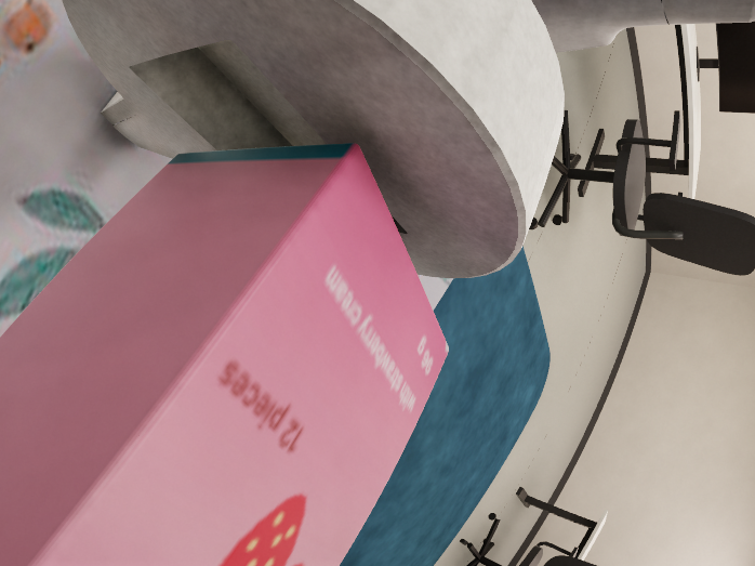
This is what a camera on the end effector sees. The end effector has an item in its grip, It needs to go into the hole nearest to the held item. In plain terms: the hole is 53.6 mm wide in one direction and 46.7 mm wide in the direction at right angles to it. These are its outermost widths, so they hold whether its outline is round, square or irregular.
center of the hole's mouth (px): (258, 146)
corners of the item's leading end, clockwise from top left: (178, 151), (361, 134), (452, 345), (289, 313)
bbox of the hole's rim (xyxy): [128, 36, 408, 234]
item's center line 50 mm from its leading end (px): (154, 472)
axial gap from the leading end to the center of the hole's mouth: 12.8 mm
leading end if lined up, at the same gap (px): (223, 197)
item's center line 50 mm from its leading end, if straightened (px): (181, 467)
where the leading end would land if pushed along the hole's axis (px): (346, 198)
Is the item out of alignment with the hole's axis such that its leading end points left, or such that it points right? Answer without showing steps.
right
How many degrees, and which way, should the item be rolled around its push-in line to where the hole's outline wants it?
2° counterclockwise.
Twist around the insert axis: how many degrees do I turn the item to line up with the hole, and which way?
2°, counterclockwise
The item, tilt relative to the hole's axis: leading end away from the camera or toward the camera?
away
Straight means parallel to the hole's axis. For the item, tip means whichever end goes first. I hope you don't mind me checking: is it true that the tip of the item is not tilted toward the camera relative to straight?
Yes
